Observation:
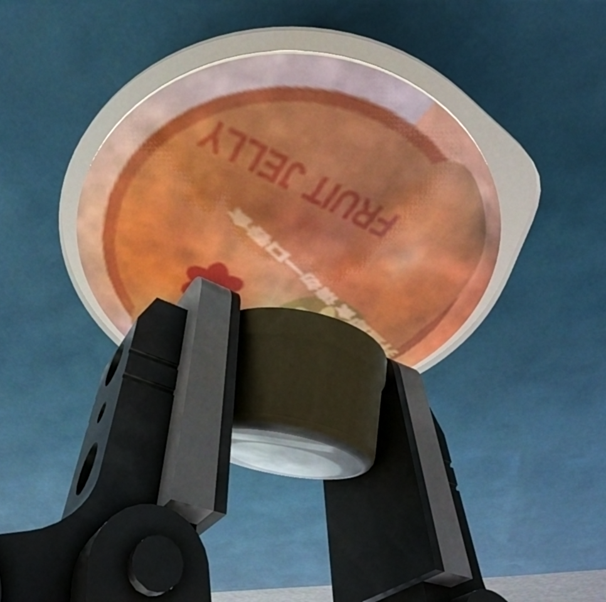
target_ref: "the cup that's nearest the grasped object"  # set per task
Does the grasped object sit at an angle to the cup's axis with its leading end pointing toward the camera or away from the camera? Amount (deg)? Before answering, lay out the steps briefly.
If it were straight, the grasped object would be seen about 46° from end-on
It's seen about 66° from end-on
Its rear end leans 66 - 46 = 20° away from the camera, so its leading end points toward the camera
Answer: 20° toward
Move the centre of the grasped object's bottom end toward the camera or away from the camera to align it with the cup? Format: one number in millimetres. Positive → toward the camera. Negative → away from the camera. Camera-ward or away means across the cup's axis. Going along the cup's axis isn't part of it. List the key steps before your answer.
Leading end at (295, 351), cup at (293, 265)
Gap along the axis ≈ 24.6 mm
Pushed straight on, it lands at (294, 264)
Its miss has a component of 1.1 px toward the camera
Scale that way ≈ 3.88 px/mm
Offset = 1.1 / 3.88 = 0.3 mm
Answer: -0.3
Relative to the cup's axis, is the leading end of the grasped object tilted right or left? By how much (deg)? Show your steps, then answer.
Leading end at (295, 351)
10 mm back along its center line: (286, 406)
If it were straight, that would be at (295, 397)
The difference has a component of 9.8 px left
At about 6.25 px/mm, that's 9.8 / 6.25 = 1.6 mm
Its rear end leans asin(1.6 / 10) = 9° that way, so its leading end points right
Answer: 9° right
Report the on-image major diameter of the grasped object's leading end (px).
182
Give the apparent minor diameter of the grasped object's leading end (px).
76
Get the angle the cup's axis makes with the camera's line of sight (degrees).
38
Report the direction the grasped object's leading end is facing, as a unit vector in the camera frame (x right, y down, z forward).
[0.17, -0.86, 0.48]
